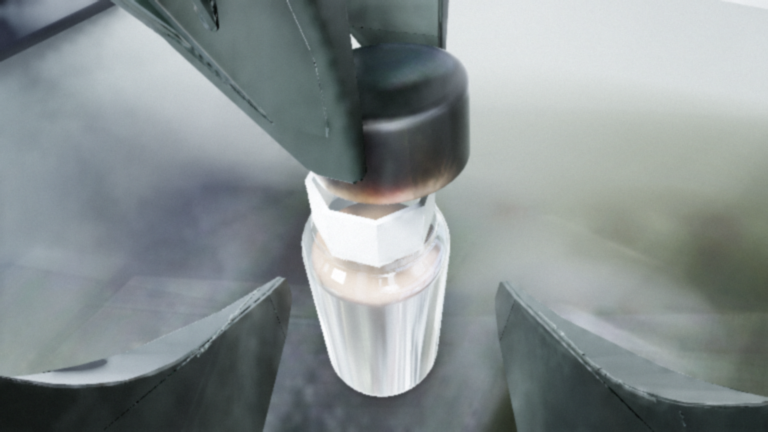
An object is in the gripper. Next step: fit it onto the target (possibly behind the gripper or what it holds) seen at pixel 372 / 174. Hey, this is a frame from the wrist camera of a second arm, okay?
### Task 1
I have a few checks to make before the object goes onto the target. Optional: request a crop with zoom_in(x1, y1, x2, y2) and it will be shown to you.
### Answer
zoom_in(220, 0, 510, 290)
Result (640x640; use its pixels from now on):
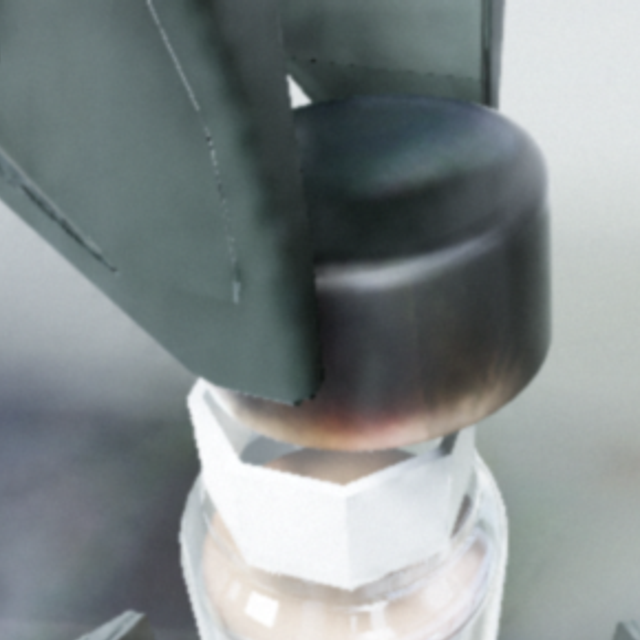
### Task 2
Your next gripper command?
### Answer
Tilt the object's upper end 5° right and 7° to the near side, pivoting on its bottom. Shift the object 4 mm left and 2 mm to the near side. Then push it straight on.
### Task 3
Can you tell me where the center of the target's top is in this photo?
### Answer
x=335, y=385
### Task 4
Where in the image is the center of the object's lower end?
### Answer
x=375, y=338
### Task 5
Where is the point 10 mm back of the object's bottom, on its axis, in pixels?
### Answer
x=364, y=255
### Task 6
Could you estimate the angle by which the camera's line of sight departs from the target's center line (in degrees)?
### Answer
46
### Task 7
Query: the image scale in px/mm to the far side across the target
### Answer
6.5
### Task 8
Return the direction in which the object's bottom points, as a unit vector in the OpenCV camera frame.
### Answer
[0.11, 0.73, 0.67]
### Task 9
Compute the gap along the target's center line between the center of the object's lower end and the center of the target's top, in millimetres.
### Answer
5
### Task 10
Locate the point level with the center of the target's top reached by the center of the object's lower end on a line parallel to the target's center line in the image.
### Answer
x=375, y=369
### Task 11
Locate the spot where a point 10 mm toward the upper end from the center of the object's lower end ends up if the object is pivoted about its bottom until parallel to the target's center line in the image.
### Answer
x=373, y=261
